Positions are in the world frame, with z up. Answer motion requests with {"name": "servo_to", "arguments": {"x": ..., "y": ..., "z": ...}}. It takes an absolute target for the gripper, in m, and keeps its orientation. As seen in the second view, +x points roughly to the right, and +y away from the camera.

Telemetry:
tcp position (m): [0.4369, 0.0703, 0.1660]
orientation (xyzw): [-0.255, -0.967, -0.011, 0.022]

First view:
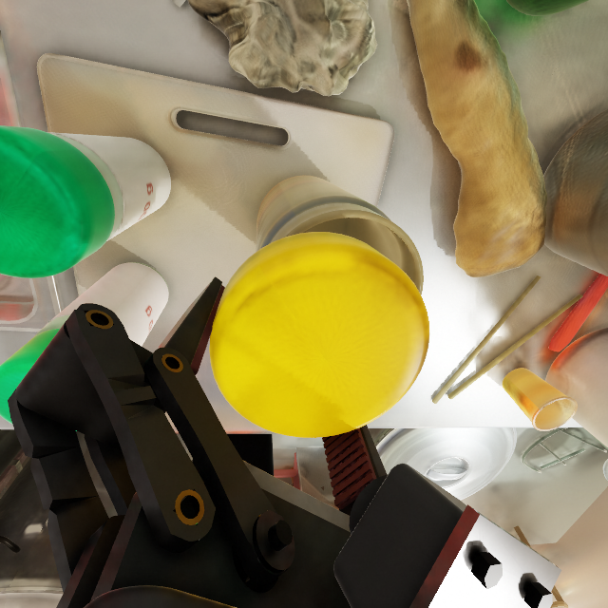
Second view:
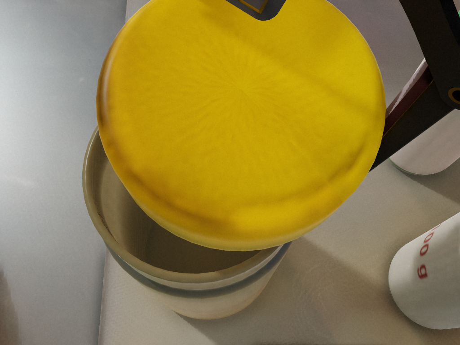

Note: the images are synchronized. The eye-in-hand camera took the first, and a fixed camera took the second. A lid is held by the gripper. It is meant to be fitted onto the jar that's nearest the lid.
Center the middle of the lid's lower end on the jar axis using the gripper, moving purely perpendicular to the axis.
{"name": "servo_to", "arguments": {"x": 0.4220, "y": 0.0574, "z": 0.1660}}
